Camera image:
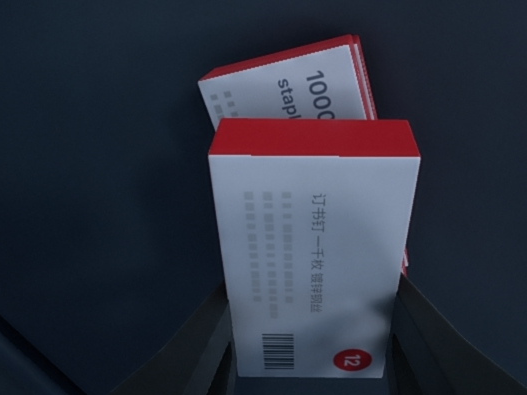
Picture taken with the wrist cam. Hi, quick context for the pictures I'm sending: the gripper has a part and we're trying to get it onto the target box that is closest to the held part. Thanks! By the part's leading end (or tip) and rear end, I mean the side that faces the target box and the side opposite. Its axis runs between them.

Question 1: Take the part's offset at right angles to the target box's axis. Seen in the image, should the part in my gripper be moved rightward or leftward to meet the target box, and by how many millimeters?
Leftward, 3 mm

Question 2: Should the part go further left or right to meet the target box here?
left

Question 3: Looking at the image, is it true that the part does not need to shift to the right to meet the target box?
Yes

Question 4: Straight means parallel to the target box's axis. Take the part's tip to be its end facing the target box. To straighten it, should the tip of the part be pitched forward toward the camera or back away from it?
The tip should be pitched back away from the camera.

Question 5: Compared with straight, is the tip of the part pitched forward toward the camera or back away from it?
The tip is pitched forward toward the camera.

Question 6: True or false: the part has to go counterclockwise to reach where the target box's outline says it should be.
True.

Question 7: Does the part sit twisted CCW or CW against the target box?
It sits twisted 17° CW.

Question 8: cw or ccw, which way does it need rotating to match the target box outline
ccw

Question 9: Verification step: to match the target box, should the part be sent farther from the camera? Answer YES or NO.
NO

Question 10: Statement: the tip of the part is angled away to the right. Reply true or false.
false
